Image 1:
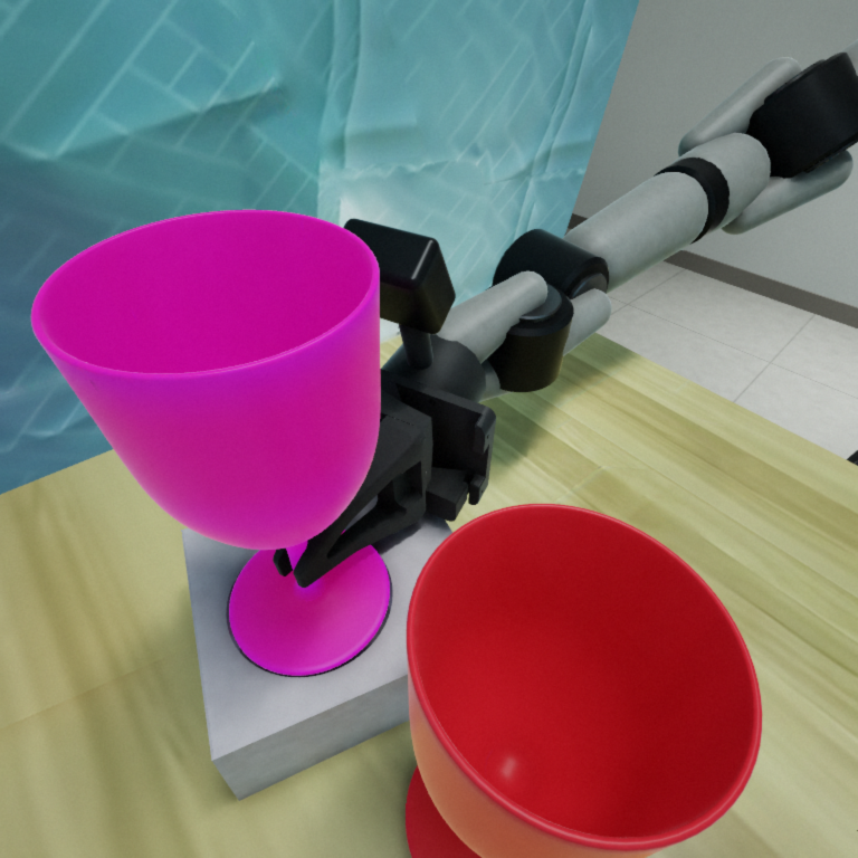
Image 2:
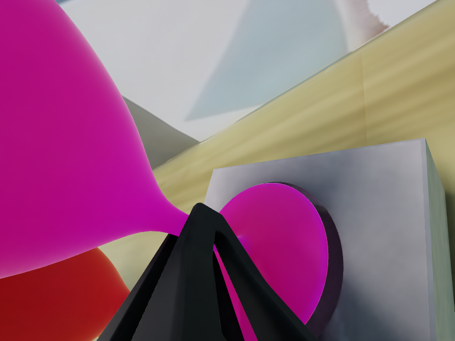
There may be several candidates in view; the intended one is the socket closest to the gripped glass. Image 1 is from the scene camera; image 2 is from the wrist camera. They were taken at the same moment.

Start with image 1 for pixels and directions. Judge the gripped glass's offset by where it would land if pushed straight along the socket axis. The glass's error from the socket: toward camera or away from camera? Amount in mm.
Toward camera, 1.6 mm.
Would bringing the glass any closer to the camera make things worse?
Yes
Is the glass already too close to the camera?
Yes
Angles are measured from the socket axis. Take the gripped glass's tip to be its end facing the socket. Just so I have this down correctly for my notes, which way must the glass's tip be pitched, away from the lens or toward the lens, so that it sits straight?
Toward
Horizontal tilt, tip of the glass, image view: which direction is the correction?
Left
